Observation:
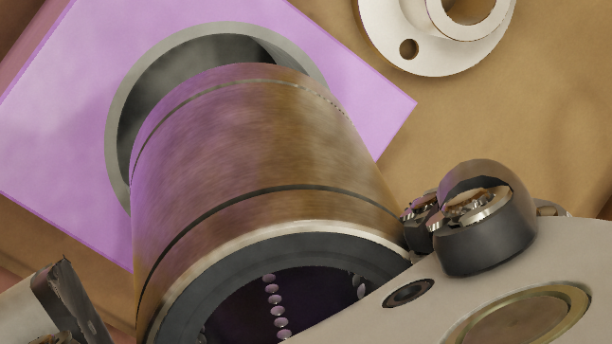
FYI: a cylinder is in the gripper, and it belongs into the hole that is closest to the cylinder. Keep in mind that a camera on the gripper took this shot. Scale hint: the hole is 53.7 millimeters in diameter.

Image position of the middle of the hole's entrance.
(225,141)
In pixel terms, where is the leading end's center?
(246,170)
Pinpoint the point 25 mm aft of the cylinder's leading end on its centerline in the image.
(262,225)
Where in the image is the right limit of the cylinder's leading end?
(359,167)
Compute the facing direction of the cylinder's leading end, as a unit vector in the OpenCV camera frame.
[-0.19, -0.40, 0.90]
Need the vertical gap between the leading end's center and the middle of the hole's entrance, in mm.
30
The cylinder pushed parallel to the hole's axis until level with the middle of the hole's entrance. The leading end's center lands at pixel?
(217,143)
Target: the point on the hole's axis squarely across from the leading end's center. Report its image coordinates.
(256,166)
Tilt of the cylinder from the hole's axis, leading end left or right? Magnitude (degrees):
7° right
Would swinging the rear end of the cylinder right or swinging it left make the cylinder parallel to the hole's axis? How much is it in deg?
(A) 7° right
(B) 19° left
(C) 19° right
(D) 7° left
A
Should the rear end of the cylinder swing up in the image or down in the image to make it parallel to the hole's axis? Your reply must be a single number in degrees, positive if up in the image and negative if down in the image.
13
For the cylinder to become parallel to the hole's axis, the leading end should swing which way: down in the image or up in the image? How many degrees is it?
13° down
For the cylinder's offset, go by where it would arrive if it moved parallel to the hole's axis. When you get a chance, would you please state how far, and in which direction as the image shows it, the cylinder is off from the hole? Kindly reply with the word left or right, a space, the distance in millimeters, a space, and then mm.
left 2 mm
